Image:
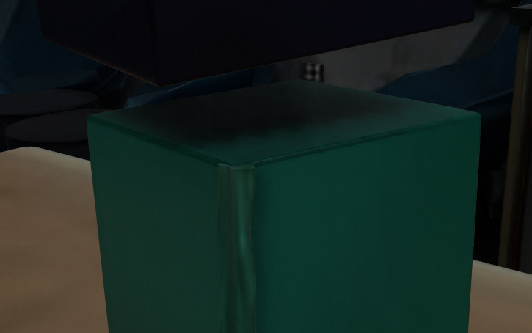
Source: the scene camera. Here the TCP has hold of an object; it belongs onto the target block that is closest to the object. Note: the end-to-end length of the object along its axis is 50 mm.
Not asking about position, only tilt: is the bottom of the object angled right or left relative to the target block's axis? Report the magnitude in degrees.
Right, 2°

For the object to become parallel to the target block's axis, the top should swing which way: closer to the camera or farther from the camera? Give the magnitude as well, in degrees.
Farther, 3°

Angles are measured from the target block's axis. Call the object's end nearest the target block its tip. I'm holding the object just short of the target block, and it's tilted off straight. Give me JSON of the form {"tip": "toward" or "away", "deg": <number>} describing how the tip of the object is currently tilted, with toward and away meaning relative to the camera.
{"tip": "away", "deg": 3}

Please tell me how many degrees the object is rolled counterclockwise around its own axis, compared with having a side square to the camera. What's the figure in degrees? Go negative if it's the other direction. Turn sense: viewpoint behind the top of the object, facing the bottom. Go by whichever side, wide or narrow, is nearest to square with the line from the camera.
27

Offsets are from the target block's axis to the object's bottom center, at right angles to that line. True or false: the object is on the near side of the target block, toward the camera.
False

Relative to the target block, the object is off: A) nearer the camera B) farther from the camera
B

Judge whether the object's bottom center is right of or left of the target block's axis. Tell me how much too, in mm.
Left, 5.1 mm

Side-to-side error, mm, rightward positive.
-5.1 mm

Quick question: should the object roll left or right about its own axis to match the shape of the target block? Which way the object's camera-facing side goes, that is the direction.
Right

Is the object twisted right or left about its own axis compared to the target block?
Left
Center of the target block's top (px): (275, 114)
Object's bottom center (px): (240, 32)
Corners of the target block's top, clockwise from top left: (81, 114), (299, 77), (493, 113), (238, 169)
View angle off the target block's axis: 78°
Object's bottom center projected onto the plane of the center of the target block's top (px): (243, 109)
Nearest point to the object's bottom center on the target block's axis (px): (273, 34)
